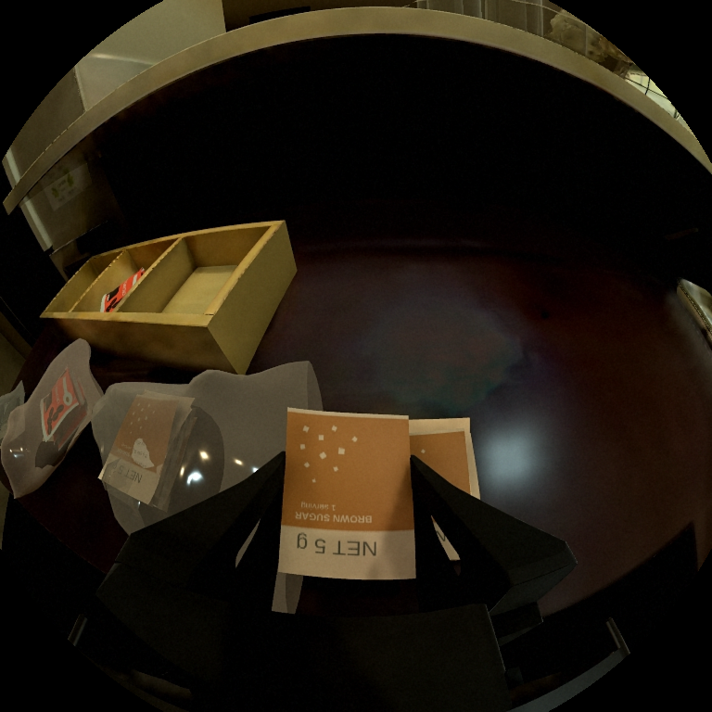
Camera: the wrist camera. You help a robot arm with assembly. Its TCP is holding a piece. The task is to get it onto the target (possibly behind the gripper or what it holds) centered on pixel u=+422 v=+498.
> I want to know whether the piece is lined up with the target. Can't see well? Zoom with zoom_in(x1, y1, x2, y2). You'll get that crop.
zoom_in(170, 312, 570, 712)
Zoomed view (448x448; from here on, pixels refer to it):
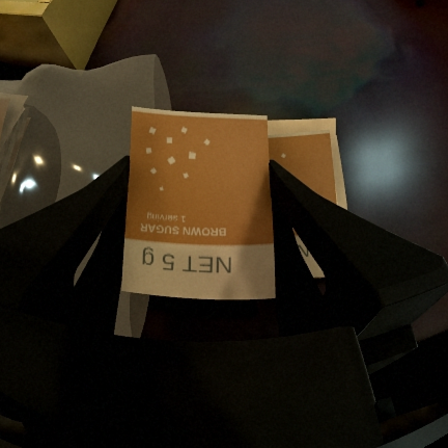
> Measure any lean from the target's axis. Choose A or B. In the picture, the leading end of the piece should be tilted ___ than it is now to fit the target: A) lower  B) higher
A
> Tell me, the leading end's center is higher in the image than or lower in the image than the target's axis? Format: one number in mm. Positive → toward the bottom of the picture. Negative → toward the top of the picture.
0
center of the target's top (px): [282, 208]
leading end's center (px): [208, 205]
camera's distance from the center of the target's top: 13.3 cm
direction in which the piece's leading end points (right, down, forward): [-0.02, 0.56, 0.83]
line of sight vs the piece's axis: 5.2°
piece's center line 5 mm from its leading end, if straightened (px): [207, 202]
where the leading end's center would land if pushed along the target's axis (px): [212, 212]
